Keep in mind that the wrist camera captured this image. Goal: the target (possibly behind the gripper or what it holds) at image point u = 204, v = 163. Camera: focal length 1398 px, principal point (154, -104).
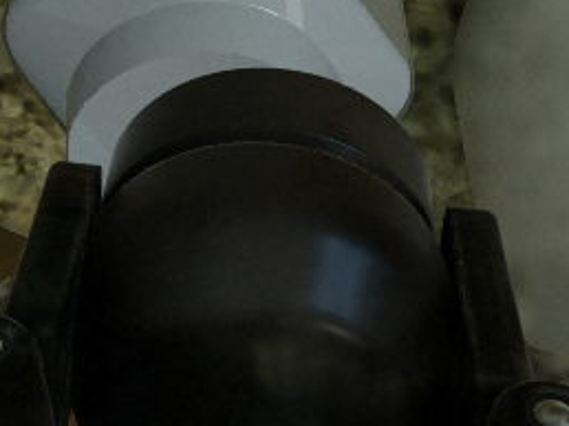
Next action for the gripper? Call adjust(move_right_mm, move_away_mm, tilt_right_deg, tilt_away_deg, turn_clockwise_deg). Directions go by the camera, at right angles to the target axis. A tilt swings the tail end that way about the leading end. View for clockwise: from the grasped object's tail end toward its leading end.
adjust(-9.3, -1.5, 3, 0, 0)
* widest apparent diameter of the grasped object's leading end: 322 px
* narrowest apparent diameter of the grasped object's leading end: 239 px
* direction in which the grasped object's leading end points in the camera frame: [0.10, -0.53, 0.84]
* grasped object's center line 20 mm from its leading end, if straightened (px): (271, 298)
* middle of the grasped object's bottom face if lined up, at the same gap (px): (204, 184)
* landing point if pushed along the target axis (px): (267, 171)
